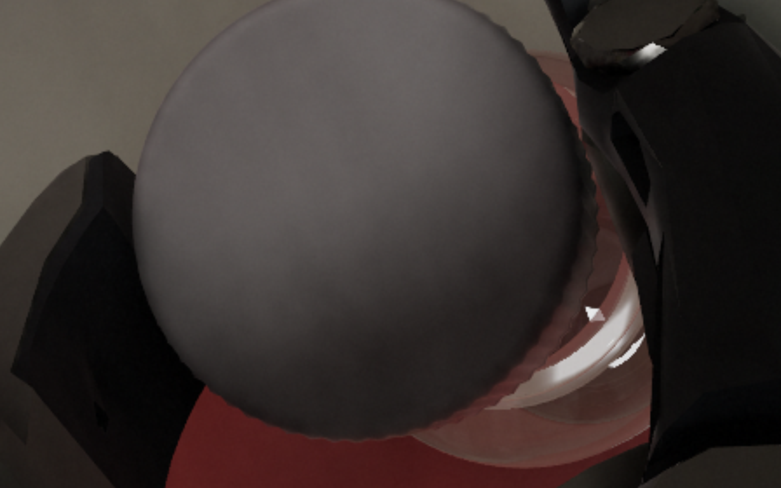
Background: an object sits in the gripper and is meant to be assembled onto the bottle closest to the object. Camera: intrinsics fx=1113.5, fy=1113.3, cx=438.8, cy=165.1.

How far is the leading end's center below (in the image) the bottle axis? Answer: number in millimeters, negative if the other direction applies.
2
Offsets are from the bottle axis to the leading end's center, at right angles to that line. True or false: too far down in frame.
True
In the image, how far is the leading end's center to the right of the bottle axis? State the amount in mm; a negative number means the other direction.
-5
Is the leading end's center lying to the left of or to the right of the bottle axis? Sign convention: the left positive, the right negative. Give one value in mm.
5
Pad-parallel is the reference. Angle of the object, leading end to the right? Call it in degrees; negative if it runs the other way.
0
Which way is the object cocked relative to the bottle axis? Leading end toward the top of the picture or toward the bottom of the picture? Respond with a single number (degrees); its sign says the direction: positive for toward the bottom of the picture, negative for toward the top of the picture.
-1
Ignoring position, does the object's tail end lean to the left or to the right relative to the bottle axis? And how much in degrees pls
0 degrees
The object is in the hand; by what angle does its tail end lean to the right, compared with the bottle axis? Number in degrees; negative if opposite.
0
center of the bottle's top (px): x=486, y=232
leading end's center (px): x=391, y=222
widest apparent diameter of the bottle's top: 335 px
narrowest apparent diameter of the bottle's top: 324 px
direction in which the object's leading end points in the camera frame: [0.20, 0.16, 0.97]
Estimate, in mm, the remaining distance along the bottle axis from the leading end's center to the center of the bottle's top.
Hard to tell when looking along the axis: roughly 22 to 37 mm. A look from the side would settle it.
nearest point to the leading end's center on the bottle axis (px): x=443, y=201
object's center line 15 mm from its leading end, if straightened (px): x=350, y=201
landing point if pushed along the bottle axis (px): x=443, y=248
